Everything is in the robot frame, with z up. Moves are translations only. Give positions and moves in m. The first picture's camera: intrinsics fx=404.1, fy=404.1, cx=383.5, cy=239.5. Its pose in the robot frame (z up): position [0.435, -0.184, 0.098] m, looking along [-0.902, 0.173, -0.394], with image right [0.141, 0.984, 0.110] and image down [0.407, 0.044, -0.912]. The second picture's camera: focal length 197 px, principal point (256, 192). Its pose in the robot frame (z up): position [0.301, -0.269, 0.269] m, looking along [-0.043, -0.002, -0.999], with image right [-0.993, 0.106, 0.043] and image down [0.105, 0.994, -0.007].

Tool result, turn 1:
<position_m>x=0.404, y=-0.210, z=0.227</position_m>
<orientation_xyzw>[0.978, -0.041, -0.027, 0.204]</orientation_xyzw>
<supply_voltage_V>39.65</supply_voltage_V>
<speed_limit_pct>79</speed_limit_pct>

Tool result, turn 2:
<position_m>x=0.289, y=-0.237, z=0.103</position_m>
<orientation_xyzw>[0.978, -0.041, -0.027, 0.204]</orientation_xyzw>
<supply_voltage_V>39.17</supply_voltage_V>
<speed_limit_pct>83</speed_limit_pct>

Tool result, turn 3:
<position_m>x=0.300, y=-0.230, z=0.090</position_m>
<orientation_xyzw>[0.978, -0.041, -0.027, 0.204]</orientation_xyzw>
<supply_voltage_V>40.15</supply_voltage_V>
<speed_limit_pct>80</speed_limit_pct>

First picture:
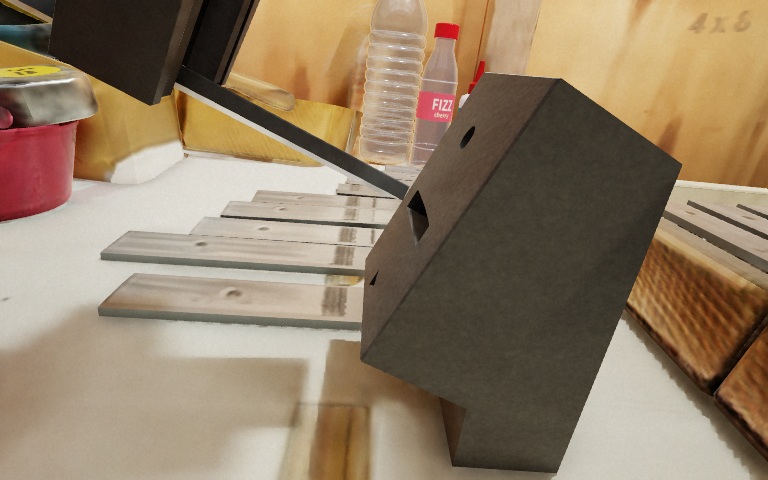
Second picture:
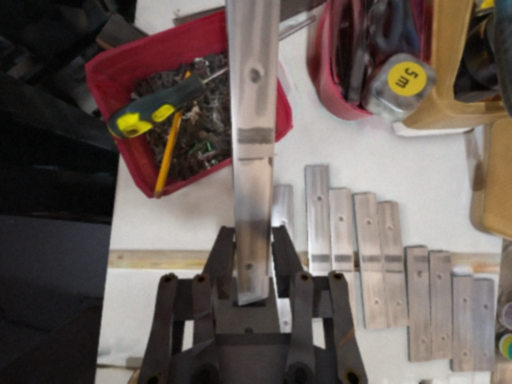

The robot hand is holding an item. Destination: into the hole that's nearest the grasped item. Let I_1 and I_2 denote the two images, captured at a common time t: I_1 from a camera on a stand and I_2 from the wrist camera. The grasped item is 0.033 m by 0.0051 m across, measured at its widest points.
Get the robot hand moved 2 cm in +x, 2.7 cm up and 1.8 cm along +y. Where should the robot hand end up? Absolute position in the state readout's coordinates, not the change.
x=0.320, y=-0.212, z=0.117
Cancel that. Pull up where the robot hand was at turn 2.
x=0.289, y=-0.237, z=0.103
